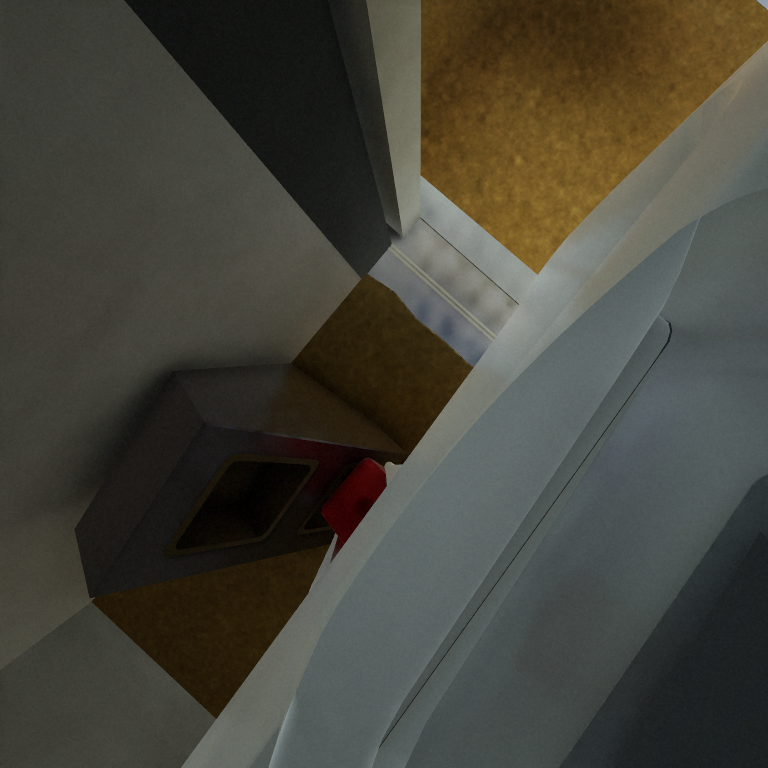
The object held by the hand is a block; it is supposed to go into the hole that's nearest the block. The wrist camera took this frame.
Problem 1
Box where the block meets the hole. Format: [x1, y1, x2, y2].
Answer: [250, 400, 450, 600]
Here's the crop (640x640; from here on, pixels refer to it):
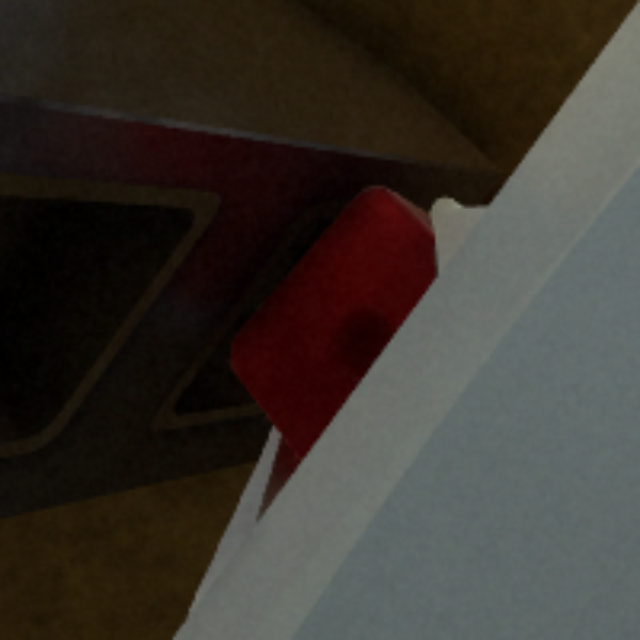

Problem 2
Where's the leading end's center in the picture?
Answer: [343, 284]

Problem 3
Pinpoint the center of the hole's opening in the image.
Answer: [314, 313]

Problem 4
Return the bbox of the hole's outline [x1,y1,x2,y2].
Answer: [164, 215, 442, 417]

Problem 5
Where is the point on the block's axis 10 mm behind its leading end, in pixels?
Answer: [383, 328]

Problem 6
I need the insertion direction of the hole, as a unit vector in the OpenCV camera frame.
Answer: [-0.64, -0.54, 0.54]

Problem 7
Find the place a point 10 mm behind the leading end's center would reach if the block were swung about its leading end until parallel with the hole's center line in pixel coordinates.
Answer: [383, 330]

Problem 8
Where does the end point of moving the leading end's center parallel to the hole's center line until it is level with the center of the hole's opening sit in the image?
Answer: [324, 261]

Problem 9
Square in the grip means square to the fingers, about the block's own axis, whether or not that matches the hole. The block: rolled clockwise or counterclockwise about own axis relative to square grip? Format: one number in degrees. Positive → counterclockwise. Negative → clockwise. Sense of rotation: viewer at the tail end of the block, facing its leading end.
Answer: -6

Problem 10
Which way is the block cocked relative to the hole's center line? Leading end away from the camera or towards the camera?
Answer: Away

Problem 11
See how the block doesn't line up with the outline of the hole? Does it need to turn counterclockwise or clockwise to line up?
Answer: counterclockwise

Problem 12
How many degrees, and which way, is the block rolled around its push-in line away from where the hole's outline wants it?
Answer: 13° clockwise.

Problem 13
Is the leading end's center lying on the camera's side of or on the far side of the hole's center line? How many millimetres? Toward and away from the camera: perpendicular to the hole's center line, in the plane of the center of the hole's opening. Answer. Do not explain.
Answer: Camera's side, 11.8 mm

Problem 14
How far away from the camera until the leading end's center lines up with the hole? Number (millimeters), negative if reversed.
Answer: +11.8

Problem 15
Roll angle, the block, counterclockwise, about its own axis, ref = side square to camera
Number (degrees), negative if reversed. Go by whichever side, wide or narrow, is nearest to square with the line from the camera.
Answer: +12

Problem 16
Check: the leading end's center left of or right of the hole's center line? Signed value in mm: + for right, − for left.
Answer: +6.4
